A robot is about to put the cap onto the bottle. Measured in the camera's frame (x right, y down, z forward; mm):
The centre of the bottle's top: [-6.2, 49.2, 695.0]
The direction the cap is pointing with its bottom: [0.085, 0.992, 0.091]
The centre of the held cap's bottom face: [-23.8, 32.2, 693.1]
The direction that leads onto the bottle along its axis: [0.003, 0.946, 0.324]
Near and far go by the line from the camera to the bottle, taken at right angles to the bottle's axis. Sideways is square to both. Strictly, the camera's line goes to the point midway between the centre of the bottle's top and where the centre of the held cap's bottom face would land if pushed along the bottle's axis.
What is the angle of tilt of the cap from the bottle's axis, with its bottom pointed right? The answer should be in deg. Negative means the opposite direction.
+4

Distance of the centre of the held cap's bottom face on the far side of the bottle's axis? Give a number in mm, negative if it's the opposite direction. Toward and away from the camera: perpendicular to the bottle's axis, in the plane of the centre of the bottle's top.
+4.1

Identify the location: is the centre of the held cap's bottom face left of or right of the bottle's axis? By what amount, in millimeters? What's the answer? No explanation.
left, 17.4 mm

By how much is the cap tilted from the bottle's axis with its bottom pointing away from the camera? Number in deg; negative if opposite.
-14
